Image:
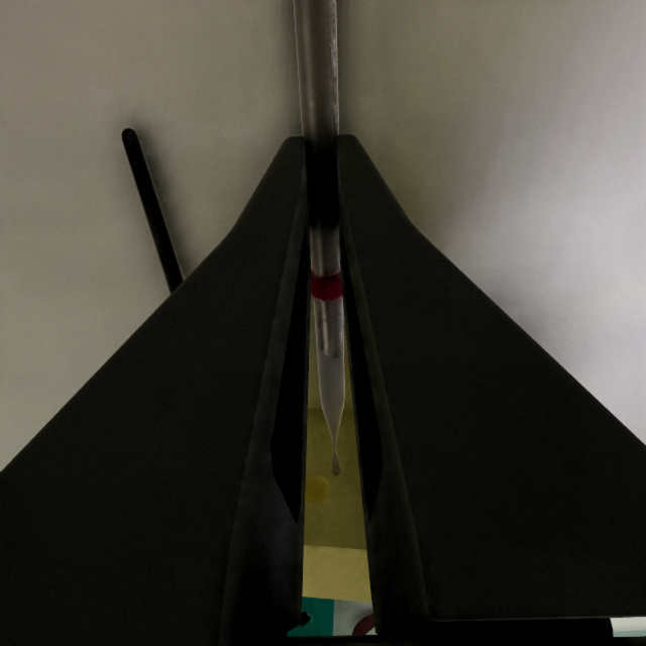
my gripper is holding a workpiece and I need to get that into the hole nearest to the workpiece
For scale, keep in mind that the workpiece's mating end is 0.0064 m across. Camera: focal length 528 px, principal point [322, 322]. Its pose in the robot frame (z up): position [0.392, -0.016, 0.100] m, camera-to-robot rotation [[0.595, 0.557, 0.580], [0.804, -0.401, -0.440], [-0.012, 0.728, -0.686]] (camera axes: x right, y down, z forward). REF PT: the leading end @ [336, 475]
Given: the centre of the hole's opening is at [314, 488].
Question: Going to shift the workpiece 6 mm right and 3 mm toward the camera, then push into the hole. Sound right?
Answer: Not yet. That move goes the wrong way. Tilt the workpiece's tail end 7° toward the camera, pivoting on its leading end. Shift the workpiece 6 mm left and 3 mm toward the camera. Then guide it straight in.
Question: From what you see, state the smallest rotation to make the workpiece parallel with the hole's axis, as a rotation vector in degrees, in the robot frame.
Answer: [4, 6, -1]
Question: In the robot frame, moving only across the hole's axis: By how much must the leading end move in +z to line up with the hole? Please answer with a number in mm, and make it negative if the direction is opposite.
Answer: 3
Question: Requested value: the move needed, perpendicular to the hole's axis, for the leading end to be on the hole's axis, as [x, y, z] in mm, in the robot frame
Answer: [-3.6, -5.2, 3.0]
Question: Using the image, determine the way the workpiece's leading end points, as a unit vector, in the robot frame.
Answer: [0.82, -0.55, 0.12]
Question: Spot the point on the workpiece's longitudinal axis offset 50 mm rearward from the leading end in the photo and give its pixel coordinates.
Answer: [330, 352]
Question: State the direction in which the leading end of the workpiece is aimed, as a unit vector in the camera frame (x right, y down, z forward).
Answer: [0.04, 0.77, 0.64]
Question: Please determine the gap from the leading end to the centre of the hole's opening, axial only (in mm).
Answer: 2 mm
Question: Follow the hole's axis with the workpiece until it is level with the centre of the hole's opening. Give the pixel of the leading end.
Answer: [336, 478]
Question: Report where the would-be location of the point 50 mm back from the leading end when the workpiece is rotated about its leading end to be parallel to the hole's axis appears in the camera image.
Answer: [332, 370]
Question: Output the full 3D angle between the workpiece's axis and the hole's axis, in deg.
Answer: 7°
